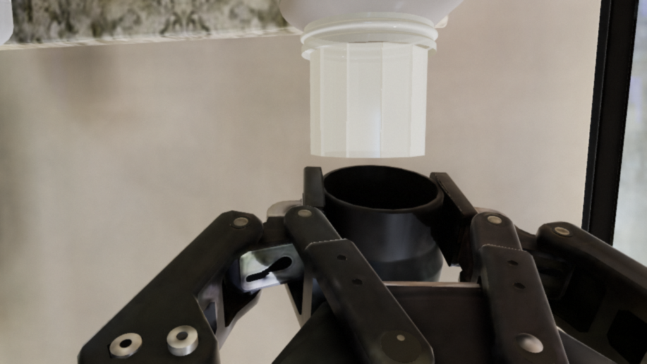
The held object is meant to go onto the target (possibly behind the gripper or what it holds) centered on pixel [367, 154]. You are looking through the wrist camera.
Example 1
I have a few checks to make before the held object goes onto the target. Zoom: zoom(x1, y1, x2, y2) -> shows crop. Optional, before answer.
zoom(260, 110, 490, 340)
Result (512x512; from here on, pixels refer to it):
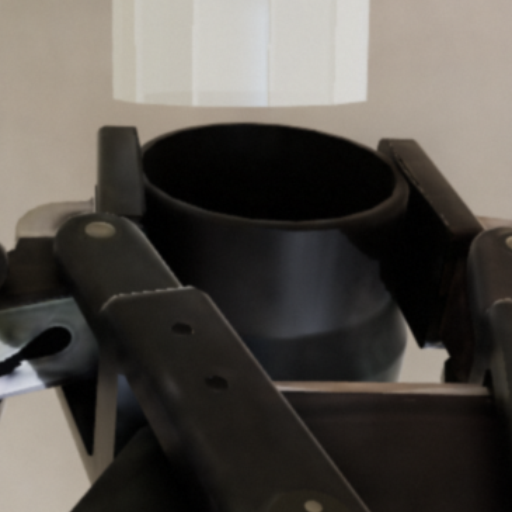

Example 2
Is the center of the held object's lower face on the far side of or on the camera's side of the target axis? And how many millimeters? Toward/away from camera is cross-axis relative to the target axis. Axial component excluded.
Hard to tell from this view: probably between 4 mm to the camera's side and 11 mm to the far side. A closer look or another angle would help.

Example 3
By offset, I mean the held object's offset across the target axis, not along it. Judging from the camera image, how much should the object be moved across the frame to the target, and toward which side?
5 mm toward the left

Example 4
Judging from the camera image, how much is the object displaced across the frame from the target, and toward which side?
5 mm toward the right

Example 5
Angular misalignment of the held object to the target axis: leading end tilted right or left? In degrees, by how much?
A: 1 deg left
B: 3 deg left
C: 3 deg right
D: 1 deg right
C

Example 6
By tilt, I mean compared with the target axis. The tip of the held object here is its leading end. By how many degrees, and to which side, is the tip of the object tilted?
3° to the right

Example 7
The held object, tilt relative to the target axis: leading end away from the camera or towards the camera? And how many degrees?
14 deg towards

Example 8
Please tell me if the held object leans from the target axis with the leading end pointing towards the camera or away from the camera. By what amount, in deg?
14 deg towards

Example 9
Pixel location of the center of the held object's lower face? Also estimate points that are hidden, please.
(266, 166)

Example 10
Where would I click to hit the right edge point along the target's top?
(367, 99)

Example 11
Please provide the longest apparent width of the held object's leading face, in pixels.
282

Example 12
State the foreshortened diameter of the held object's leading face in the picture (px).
105

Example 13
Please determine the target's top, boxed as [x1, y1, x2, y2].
[114, 91, 366, 107]

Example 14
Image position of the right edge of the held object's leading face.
(408, 175)

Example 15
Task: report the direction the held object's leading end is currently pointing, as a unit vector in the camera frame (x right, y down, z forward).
[0.02, -0.93, -0.37]

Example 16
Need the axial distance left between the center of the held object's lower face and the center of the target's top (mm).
12

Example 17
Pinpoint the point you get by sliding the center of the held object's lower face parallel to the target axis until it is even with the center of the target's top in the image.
(268, 97)

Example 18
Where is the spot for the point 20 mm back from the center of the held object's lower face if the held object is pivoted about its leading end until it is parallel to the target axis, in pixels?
(264, 281)
